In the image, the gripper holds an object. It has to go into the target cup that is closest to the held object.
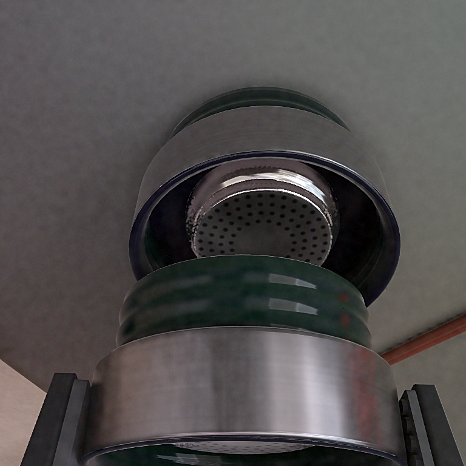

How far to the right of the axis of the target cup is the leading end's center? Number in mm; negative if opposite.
-5.3
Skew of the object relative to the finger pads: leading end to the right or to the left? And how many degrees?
0.5° left
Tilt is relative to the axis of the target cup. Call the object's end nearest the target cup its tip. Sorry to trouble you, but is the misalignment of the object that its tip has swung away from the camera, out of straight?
No
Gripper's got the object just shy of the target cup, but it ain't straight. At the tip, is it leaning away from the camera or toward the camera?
Toward
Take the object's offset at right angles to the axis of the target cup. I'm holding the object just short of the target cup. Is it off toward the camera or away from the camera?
It's off away from the camera.
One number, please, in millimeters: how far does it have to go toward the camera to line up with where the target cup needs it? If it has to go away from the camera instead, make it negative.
+7.9 mm
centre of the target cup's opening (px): (263, 263)
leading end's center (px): (243, 313)
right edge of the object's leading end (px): (363, 312)
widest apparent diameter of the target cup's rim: 257 px
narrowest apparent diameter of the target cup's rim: 180 px
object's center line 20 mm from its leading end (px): (243, 393)
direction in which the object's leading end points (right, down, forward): [0.01, -0.84, 0.54]
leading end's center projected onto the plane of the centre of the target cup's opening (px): (243, 284)
